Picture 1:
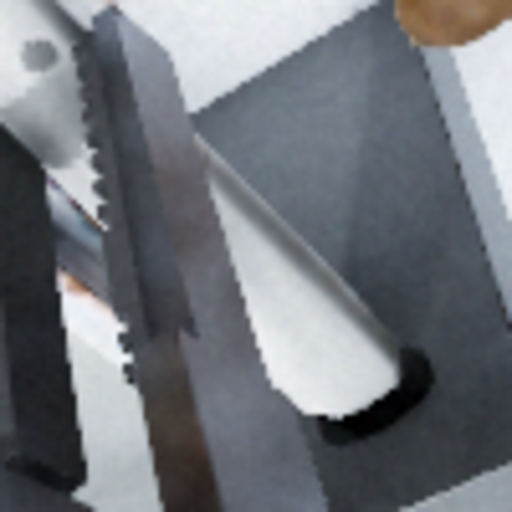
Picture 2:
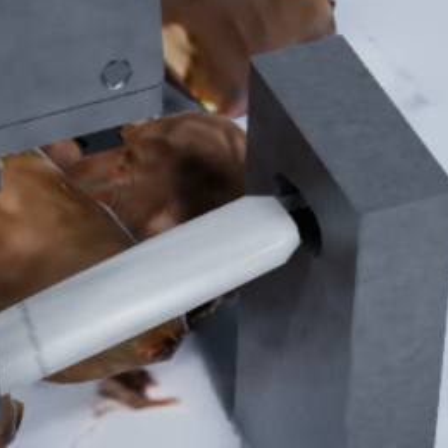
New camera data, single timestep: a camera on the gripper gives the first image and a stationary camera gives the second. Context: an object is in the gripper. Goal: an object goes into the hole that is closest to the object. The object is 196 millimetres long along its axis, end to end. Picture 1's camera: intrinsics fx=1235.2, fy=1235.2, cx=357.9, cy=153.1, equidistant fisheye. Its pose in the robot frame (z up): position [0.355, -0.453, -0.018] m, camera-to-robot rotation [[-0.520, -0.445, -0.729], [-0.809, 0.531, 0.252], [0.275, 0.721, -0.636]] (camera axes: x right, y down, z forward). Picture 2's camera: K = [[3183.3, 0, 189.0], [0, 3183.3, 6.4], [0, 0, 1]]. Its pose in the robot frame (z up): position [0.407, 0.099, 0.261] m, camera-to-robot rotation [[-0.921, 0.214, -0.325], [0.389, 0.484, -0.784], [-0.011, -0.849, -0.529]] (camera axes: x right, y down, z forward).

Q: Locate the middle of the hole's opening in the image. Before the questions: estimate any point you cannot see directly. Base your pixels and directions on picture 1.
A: [374, 397]
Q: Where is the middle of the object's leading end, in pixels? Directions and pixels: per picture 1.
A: [369, 395]
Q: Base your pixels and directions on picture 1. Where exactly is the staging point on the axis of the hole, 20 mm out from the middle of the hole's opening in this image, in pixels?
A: [309, 359]
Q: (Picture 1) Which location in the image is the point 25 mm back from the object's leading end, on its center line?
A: [283, 311]
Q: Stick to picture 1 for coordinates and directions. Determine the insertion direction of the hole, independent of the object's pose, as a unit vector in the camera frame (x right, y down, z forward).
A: [0.52, 0.45, 0.73]
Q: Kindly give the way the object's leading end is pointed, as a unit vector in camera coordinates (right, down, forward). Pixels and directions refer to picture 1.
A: [0.54, 0.64, 0.55]
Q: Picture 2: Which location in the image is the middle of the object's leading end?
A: [290, 216]
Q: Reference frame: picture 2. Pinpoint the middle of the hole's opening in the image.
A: [297, 215]
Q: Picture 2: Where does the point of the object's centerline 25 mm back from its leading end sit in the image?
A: [180, 268]
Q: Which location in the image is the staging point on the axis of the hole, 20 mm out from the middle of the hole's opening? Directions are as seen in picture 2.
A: [207, 238]
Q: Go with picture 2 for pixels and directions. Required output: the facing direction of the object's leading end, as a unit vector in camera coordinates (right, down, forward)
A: [0.90, -0.41, 0.14]
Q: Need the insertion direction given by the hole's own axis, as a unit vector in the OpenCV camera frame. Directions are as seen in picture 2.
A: [0.92, -0.21, 0.32]
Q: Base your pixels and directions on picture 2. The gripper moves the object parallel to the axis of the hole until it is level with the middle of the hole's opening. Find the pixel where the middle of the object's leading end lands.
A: [297, 215]
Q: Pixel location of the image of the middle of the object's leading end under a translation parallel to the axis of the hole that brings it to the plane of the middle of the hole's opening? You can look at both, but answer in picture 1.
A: [374, 397]
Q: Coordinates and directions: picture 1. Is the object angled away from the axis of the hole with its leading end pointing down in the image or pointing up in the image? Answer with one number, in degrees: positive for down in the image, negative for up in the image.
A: +10.6
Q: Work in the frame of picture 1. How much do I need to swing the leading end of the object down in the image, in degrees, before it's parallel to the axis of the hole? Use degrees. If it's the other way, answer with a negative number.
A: -10.6
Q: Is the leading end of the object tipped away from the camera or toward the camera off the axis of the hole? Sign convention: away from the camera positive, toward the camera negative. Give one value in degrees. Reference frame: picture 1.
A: -11.3
